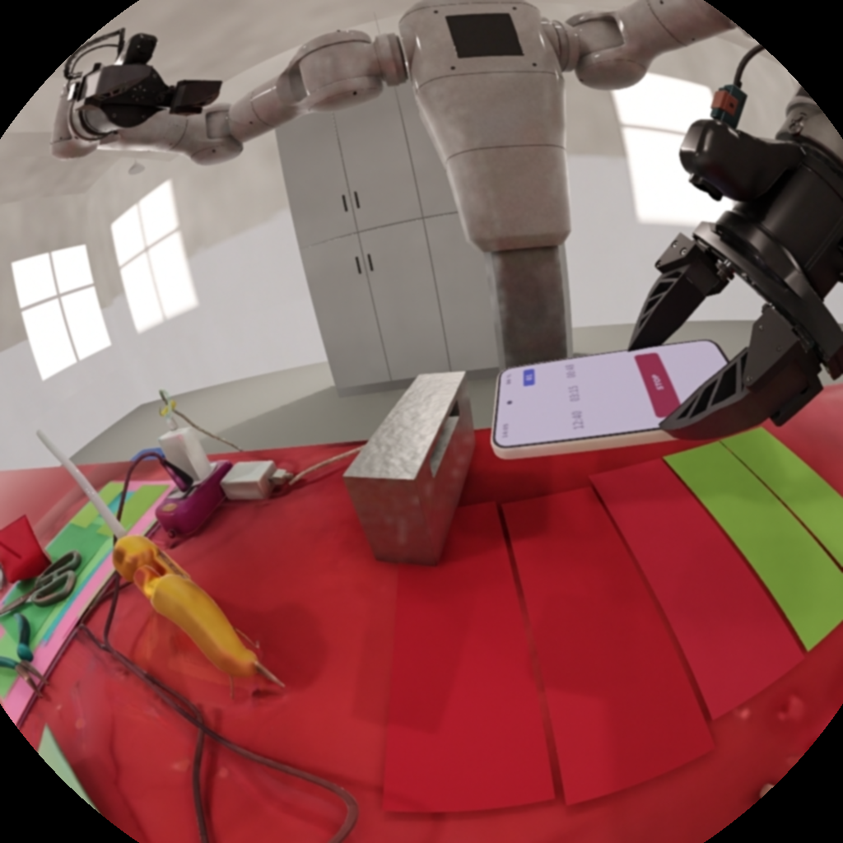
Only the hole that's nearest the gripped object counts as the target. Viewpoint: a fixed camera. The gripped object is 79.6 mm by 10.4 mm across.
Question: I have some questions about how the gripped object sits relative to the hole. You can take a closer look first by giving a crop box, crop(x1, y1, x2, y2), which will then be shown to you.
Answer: crop(300, 140, 770, 610)
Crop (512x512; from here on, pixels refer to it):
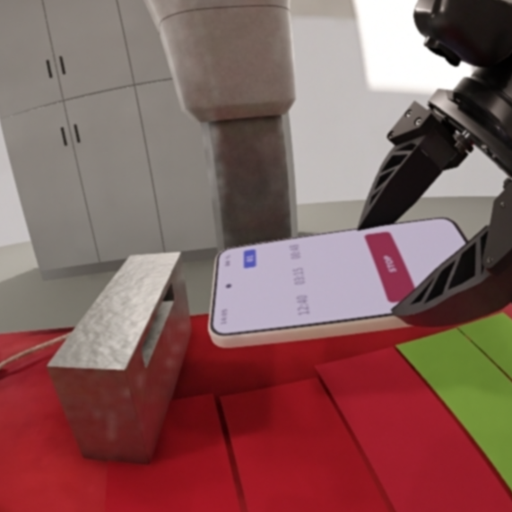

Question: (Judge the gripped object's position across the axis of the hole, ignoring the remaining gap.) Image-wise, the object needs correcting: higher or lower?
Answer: Lower

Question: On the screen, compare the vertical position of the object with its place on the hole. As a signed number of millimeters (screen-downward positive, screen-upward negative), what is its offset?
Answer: -15 mm

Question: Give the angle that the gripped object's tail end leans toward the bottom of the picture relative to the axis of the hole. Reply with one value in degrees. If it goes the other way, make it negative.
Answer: -6

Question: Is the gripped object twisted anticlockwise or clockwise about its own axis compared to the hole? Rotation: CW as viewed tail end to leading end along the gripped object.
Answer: Anticlockwise

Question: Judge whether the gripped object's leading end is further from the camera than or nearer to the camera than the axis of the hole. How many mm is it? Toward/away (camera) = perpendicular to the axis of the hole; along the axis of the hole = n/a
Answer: Hard to tell from this view: somewhere between 12 mm nearer and 2 mm nearer. A closer look or another angle would help.

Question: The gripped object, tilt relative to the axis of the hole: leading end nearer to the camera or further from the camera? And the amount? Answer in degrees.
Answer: Further, 6°

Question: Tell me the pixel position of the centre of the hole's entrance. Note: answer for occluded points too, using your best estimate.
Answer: [160, 320]

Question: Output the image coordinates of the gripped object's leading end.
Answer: [213, 294]

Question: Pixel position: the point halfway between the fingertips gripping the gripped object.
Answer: [378, 272]

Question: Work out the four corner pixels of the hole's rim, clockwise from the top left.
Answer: [171, 281], [174, 299], [145, 370], [140, 348]

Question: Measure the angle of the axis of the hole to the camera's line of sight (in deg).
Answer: 74°

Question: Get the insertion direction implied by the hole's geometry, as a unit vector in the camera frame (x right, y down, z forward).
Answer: [-0.94, 0.02, 0.34]

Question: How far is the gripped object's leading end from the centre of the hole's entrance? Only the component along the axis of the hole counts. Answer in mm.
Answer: 36 mm

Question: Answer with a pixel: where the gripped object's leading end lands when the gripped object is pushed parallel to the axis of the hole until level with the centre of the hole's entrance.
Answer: [157, 296]

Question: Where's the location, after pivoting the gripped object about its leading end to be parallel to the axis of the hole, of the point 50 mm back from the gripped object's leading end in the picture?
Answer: [295, 292]
